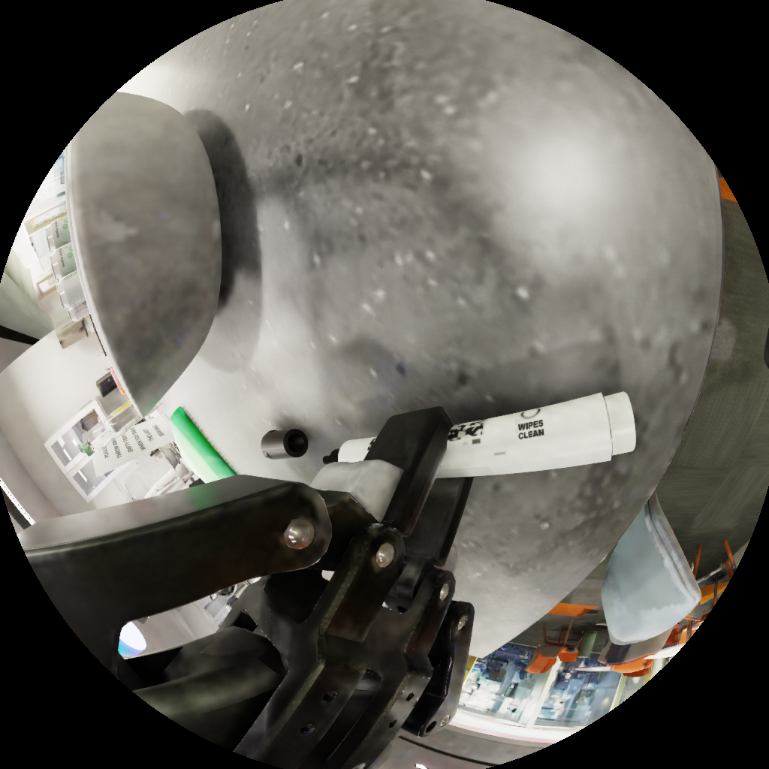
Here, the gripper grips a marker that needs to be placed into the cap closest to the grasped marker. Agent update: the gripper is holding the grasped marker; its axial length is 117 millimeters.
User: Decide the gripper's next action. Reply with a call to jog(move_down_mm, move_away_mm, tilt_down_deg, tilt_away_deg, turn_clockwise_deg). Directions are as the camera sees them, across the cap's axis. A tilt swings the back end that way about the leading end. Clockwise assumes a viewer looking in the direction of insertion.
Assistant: jog(-9.5, 2.4, 0, -1, 0)
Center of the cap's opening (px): (296, 443)
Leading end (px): (323, 460)
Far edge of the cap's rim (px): (304, 442)
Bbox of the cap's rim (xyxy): [287, 433, 304, 452]
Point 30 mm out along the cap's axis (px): (326, 439)
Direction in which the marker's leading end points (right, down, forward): [-0.73, 0.22, 0.64]
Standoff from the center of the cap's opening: 29.9 mm
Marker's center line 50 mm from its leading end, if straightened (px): (409, 456)
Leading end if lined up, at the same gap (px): (326, 439)
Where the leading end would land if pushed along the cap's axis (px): (293, 460)
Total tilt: 1°
